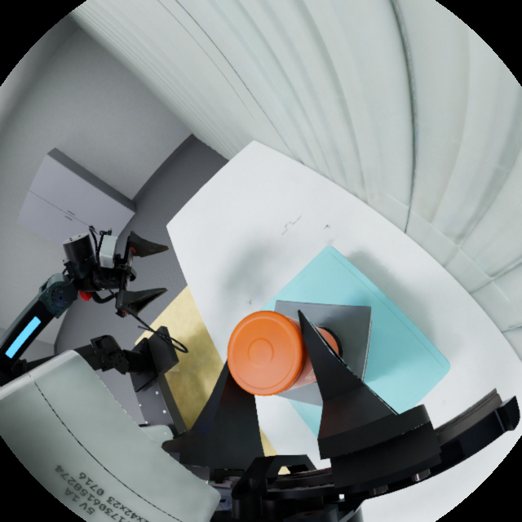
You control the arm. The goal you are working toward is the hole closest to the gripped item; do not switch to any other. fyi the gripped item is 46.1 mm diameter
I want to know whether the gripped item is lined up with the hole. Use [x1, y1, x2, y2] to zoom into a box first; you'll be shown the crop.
[240, 280, 380, 420]
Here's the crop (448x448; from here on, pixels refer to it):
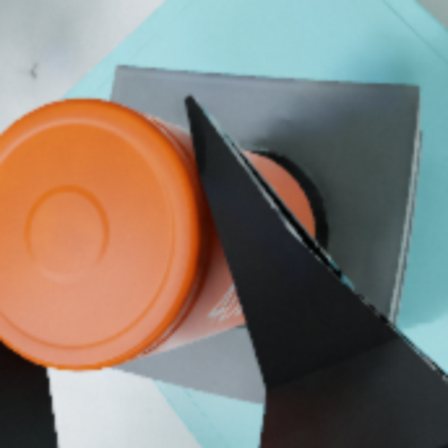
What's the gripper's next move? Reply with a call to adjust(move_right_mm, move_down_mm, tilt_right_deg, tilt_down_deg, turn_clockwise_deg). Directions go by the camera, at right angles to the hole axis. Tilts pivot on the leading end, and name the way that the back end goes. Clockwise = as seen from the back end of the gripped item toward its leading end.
adjust(-0.2, 0.0, 4, 1, 0)
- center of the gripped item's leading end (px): (229, 237)
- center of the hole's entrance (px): (234, 237)
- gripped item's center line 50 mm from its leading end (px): (146, 237)
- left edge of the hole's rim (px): (146, 241)
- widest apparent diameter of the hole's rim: 185 px
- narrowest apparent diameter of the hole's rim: 178 px
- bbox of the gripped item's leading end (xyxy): [149, 152, 315, 323]
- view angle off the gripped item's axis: 19.1 degrees
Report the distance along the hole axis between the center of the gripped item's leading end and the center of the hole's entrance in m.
Hard to tell when looking along the axis: probably 0.0000 to 0.0170 m. A look from the side would help.
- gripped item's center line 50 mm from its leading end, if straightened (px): (162, 242)
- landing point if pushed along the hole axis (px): (235, 237)
